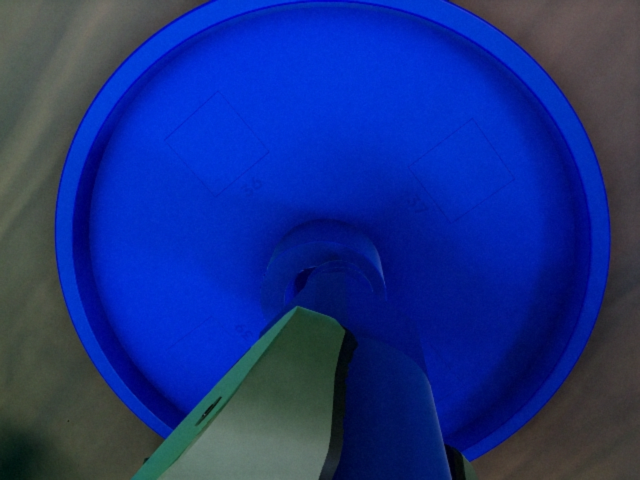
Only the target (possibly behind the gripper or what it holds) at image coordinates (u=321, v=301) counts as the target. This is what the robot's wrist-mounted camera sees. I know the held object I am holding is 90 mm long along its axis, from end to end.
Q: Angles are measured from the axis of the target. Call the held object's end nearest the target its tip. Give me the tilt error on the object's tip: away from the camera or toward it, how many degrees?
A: Toward the camera, 11°

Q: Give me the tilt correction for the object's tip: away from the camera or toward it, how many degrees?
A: Away from the camera, 11°

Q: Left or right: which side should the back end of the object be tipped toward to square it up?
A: Left

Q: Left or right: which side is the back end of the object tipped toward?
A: Right

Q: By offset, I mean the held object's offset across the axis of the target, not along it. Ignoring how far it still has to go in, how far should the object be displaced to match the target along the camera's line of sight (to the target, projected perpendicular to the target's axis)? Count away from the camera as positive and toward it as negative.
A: +11 mm

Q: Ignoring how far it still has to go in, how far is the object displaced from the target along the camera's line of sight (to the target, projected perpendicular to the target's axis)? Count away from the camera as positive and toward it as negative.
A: -11 mm

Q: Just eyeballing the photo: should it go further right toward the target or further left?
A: It should go further left.

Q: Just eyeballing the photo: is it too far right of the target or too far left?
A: It's too far right.
